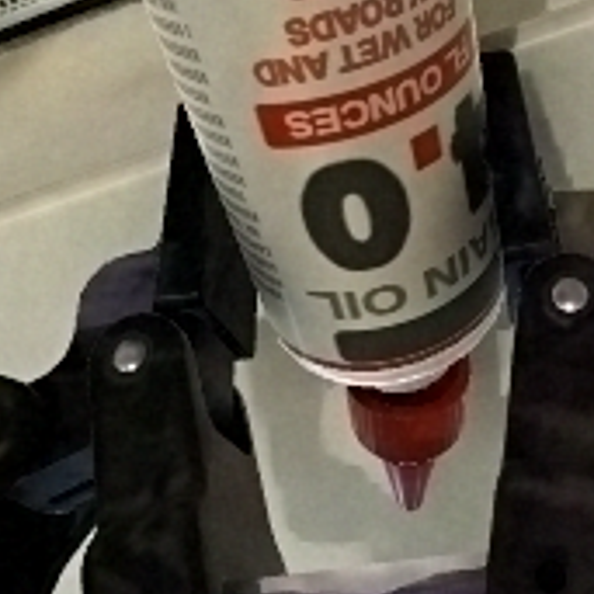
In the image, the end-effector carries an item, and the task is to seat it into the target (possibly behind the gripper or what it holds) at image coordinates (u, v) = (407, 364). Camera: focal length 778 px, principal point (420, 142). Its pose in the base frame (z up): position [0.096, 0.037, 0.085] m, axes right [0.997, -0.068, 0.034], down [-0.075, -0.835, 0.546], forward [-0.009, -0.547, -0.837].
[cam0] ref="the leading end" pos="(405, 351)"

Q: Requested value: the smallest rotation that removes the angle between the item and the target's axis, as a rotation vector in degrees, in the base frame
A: [-1, 0, -9]

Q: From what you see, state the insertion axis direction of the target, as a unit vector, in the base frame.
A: [-0.06, -1.00, 0.00]

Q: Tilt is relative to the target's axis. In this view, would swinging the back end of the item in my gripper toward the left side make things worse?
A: Yes

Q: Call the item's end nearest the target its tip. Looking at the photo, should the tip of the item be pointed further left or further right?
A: It should be pointed further left.

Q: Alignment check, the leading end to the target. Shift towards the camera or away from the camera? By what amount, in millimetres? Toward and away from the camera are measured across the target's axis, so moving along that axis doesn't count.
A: 0.1 mm towards

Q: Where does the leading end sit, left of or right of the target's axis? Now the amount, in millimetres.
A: 0.2 mm left
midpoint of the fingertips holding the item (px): (357, 106)
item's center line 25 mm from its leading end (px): (380, 252)
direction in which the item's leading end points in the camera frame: [0.16, 0.81, 0.56]
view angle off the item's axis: 42°
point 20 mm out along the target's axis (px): (405, 285)
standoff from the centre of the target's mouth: 3.4 mm
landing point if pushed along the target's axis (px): (405, 363)
